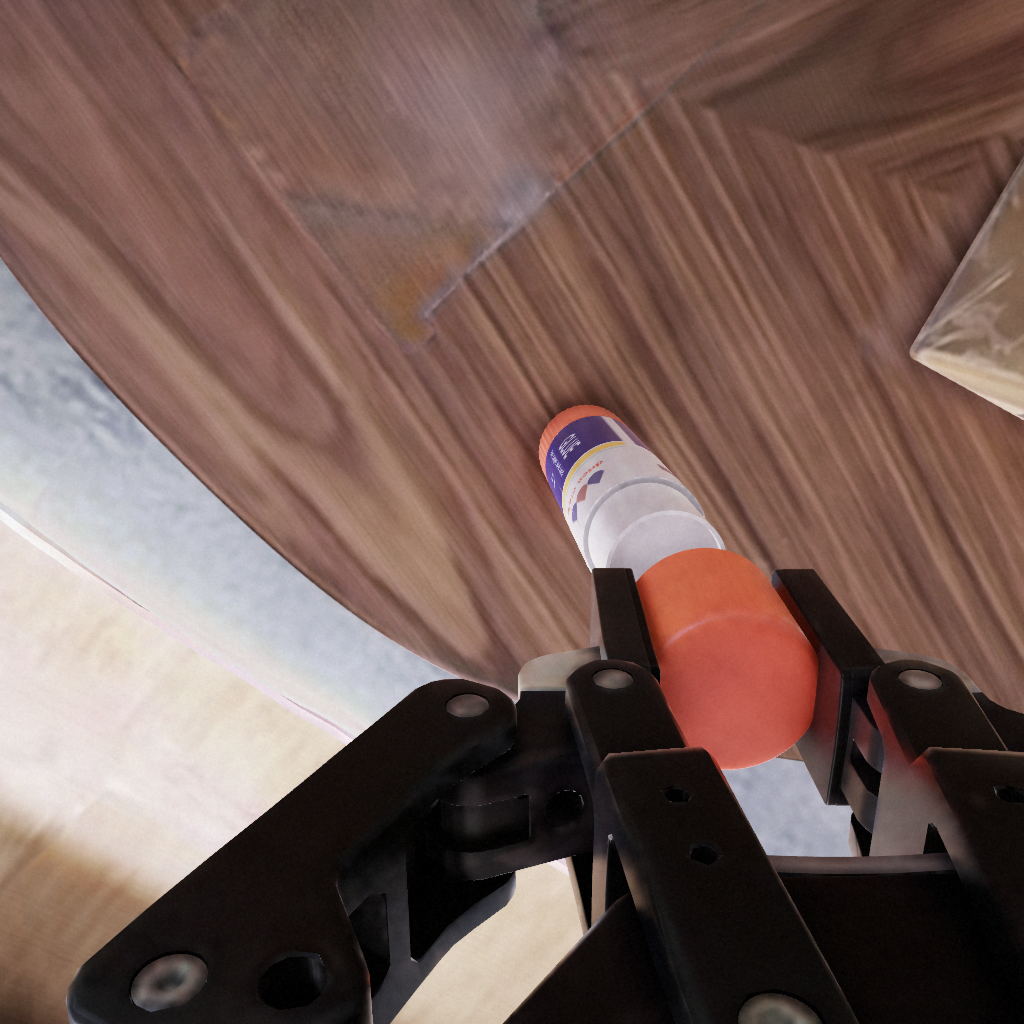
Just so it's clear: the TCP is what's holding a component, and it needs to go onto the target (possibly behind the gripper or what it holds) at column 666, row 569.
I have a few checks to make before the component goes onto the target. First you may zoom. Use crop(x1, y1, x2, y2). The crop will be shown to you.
crop(540, 440, 840, 740)
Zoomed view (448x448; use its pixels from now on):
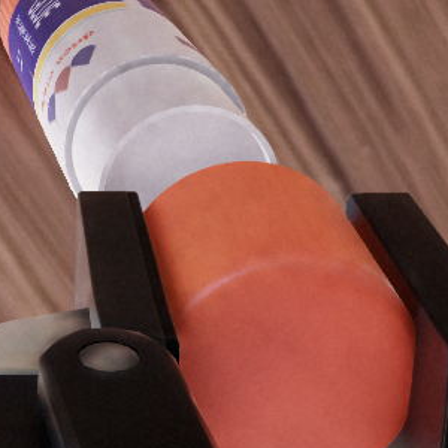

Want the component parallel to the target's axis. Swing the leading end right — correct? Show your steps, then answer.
Leading end at [238, 270]
20 mm back along its center line: [277, 354]
If it were straight, that would be at [292, 349]
The difference has a component of 14.9 px left
At about 9.67 px/mm, that's 14.9 / 9.67 = 1.5 mm
Its back end leans asin(1.5 / 20) = 4° that way, so its leading end points right
Final answer: no

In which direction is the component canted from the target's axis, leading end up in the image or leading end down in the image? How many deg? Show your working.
Leading end at [238, 270]
20 mm back along its center line: [277, 354]
If it were straight, that would be at [292, 349]
The difference has a component of 4.5 px down in the image
At about 8.99 px/mm, that's 4.5 / 8.99 = 0.5 mm
Its back end leans asin(0.5 / 20) = 1° that way, so its leading end points up in the image
Final answer: up, 1 degree

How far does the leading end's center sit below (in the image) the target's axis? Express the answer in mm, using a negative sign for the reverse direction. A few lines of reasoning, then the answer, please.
Leading end at [238, 270], target at [189, 194]
Gap along the axis ≈ 21.1 mm
Pushed straight on, it lands at [193, 204]
Its miss has a component of 10.4 px down in the image
Scale that way ≈ 7.35 px/mm
Offset = 10.4 / 7.35 = 1.4 mm
Final answer: 1.4

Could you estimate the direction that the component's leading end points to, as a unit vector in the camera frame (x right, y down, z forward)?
[-0.01, -0.32, 0.95]

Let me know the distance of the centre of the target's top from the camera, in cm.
18.9 cm

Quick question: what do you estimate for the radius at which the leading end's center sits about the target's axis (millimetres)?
1.6 mm
